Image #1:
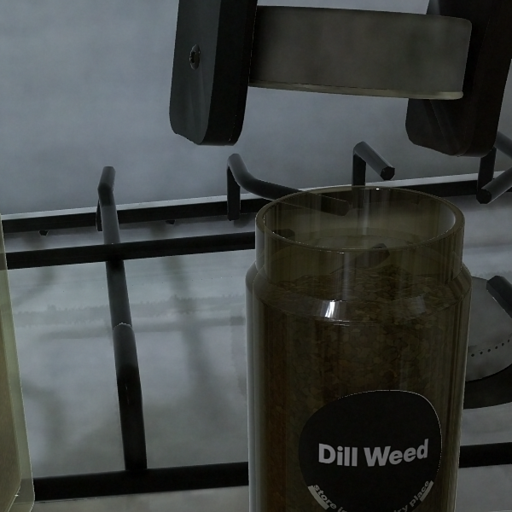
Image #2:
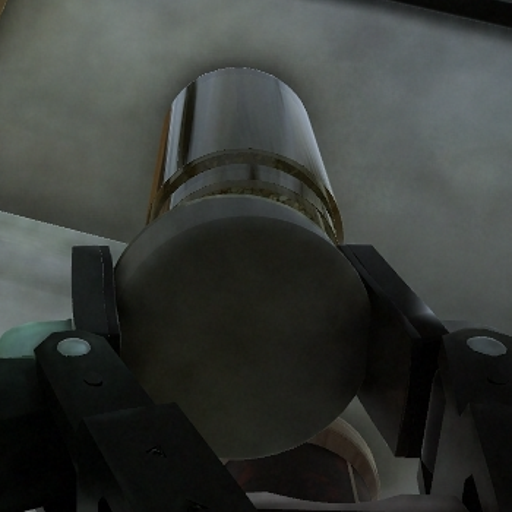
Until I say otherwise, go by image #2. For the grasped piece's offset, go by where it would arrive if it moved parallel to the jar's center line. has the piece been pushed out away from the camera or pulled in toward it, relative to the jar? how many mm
pulled in toward the camera, 3.3 mm

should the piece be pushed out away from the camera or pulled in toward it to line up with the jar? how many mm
pushed out away from the camera, 3.3 mm

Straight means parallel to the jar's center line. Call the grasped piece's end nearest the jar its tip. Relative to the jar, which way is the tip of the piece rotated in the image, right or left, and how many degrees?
Left, 11 degrees

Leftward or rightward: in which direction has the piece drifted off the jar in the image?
Leftward

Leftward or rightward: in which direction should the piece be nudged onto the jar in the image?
Rightward

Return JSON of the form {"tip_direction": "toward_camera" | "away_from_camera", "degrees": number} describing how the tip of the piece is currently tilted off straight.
{"tip_direction": "away_from_camera", "degrees": 6}

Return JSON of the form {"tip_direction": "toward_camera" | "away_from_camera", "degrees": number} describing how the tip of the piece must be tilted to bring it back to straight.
{"tip_direction": "toward_camera", "degrees": 6}
